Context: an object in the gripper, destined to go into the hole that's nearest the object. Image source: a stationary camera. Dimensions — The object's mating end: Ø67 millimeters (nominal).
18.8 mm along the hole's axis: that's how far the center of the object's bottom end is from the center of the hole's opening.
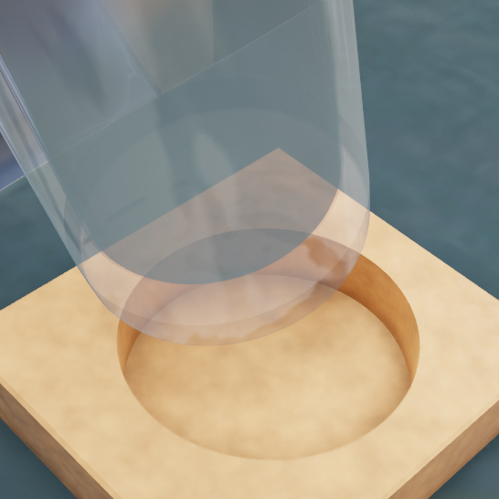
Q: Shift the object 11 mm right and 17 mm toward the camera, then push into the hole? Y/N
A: No. Swing the object's back end 10.0° right and 10.1° away from the camera, pivoting on its bottom. Then make that move, and slide it straight in.
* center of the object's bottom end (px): (223, 219)
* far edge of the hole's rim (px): (268, 228)
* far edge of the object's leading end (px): (222, 110)
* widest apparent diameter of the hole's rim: 303 px
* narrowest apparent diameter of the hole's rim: 231 px
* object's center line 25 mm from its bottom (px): (200, 145)
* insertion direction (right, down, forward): [-0.05, 0.64, 0.77]
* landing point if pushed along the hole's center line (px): (224, 277)
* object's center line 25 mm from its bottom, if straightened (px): (222, 129)
